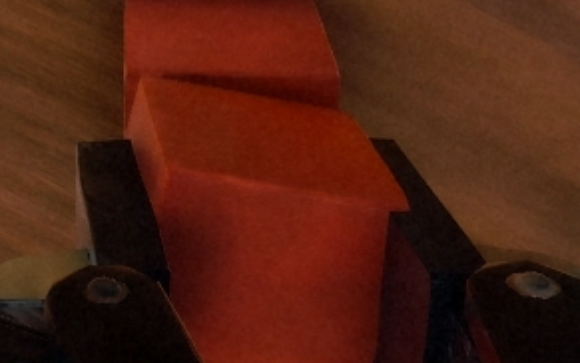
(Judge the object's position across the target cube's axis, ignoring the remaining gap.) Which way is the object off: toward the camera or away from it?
Away from the camera, 0.8 mm.
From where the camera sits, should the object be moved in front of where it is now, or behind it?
in front
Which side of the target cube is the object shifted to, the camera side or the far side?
The far side, 0.8 mm.
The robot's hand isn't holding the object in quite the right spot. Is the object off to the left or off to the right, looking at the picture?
It's off to the left.
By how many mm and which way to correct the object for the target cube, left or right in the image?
1.4 mm right
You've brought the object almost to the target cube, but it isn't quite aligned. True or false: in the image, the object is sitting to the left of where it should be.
True
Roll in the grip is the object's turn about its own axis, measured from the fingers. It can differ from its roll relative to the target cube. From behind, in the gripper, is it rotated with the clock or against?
with
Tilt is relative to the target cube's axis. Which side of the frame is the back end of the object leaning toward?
Right
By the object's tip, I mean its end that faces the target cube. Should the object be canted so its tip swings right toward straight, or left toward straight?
Right
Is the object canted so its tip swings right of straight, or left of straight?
Left
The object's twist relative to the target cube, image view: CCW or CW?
CW
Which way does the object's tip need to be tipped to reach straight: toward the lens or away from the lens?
Toward the lens, by 3°.
